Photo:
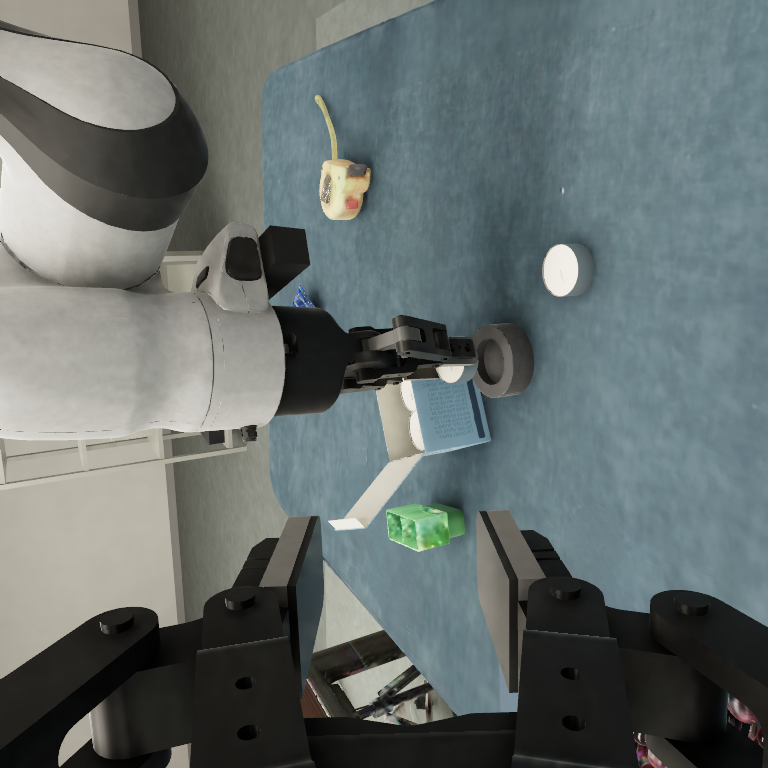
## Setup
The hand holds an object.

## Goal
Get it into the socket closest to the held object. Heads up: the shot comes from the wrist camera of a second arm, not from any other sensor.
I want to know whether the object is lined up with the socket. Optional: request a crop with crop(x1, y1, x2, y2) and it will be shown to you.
crop(410, 290, 530, 410)
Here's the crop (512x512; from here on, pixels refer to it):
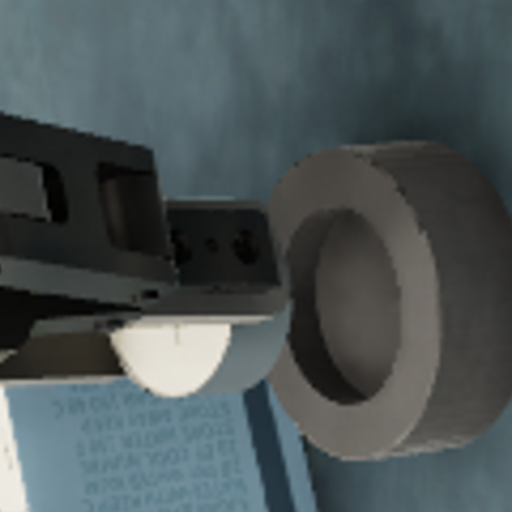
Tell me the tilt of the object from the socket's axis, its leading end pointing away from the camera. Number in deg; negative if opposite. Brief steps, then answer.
Leading end at [225, 294]
10 mm back along its center line: [186, 297]
If it were straight, that would be at [182, 299]
The difference has a component of 4.0 px nearer to the camera
At about 2.88 px/mm, that's 4.0 / 2.88 = 1.4 mm
Its rear end leans asin(1.4 / 10) = 8° that way, so its leading end points further from the camera
Answer: +8
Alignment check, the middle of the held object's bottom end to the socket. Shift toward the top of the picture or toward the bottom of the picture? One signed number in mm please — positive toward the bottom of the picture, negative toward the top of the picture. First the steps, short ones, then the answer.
Leading end at [225, 294], socket at [339, 305]
Gap along the axis ≈ 27.7 mm
Pushed straight in, it lands at [341, 281]
Its miss has a component of 23.8 px toward the top of the picture
Scale that way ≈ 5.06 px/mm
Offset = 23.8 / 5.06 = 4.7 mm
Answer: +4.7
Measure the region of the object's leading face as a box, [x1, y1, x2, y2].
[160, 195, 293, 392]
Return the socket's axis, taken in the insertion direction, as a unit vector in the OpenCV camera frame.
[0.88, -0.11, 0.46]
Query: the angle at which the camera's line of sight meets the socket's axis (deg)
54°
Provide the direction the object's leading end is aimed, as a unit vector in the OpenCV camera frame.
[0.81, -0.07, 0.58]
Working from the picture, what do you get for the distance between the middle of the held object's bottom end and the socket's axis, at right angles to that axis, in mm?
5.0 mm
